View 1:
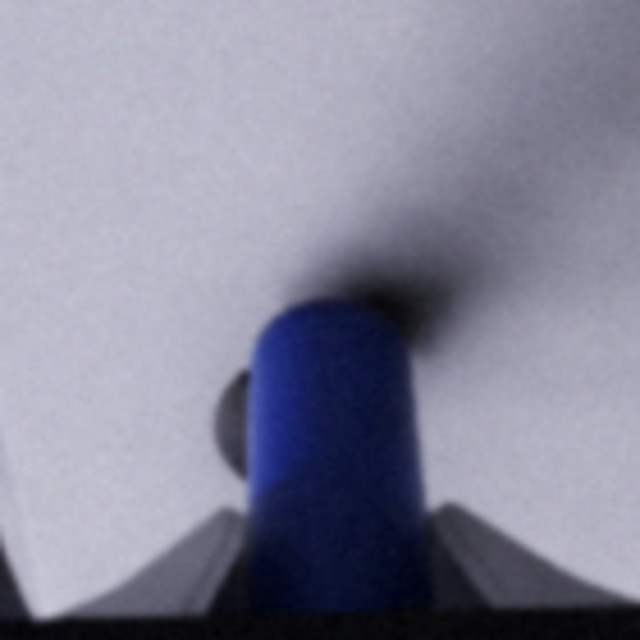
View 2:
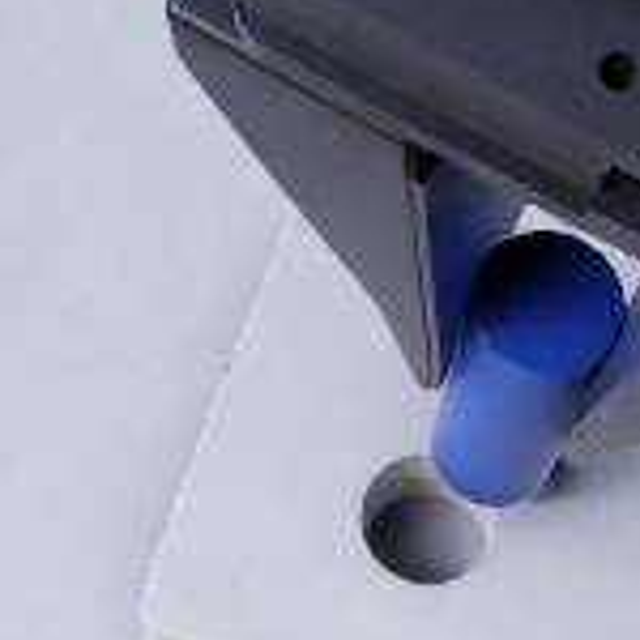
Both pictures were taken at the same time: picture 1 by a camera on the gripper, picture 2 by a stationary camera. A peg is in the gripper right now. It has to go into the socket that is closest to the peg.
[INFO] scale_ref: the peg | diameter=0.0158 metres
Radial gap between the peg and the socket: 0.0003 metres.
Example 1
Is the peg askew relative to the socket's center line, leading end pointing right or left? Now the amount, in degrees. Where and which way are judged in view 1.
Left, 6°
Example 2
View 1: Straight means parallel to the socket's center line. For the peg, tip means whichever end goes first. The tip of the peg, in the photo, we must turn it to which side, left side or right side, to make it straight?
right
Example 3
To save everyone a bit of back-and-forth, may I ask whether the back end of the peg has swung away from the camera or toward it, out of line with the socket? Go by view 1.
Away
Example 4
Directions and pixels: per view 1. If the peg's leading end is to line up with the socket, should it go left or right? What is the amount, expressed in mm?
Left, 3 mm
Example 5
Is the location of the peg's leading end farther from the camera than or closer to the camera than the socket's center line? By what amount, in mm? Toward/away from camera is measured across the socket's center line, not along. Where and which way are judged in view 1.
Closer, 11 mm
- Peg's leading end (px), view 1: (330, 362)
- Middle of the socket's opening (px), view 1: (296, 430)
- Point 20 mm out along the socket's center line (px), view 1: (278, 565)
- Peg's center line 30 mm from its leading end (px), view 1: (340, 594)
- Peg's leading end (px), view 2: (492, 445)
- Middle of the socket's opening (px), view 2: (427, 518)
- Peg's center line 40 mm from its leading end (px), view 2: (536, 333)
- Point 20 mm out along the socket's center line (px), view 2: (431, 457)
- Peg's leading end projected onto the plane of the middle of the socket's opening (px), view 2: (490, 457)
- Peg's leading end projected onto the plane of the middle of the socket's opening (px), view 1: (333, 339)
